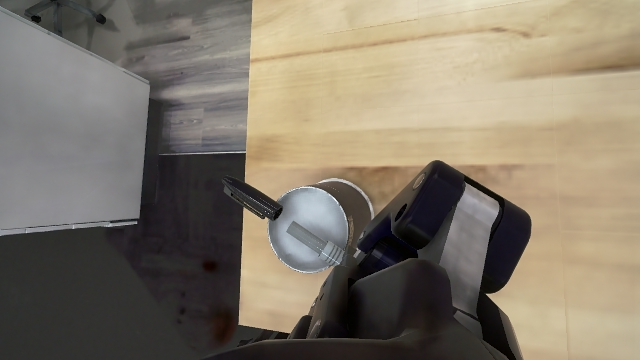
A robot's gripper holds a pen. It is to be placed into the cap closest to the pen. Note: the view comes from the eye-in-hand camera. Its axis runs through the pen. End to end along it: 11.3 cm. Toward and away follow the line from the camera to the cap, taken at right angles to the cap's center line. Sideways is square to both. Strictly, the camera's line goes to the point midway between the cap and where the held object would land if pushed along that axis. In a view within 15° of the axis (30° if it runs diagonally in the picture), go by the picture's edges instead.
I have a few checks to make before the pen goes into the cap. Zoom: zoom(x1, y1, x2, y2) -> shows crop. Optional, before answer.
zoom(230, 180, 330, 280)
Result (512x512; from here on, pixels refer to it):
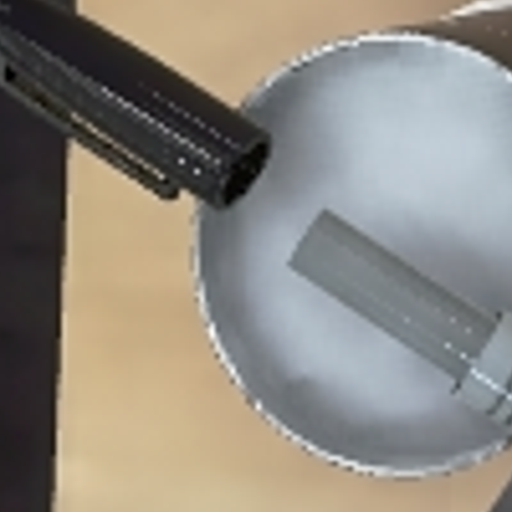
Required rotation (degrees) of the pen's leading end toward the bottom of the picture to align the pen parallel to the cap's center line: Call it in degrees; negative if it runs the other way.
+0.1
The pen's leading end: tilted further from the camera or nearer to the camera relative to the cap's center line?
nearer
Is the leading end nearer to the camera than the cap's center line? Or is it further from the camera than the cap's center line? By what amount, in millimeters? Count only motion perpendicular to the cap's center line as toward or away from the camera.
Hard to tell from this view: somewhere between 7.0 mm nearer and 3.0 mm further. I'd look again from closer, or from another side.
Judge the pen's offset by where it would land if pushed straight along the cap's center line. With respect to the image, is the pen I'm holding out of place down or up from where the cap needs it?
down
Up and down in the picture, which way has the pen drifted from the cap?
Down
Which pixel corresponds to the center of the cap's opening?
(245, 172)
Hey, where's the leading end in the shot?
(306, 236)
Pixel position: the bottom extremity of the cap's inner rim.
(223, 204)
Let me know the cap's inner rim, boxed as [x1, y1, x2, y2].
[221, 140, 268, 204]
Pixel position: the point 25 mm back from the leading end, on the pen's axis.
(468, 344)
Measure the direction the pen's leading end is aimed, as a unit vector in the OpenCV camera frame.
[-0.84, -0.54, 0.09]
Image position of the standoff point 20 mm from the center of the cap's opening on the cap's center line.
(363, 250)
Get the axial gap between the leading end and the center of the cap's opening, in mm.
13.8 mm
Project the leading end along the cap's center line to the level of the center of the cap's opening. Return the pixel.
(222, 180)
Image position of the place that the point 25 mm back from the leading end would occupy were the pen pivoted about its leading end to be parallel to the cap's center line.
(467, 344)
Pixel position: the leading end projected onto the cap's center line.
(326, 226)
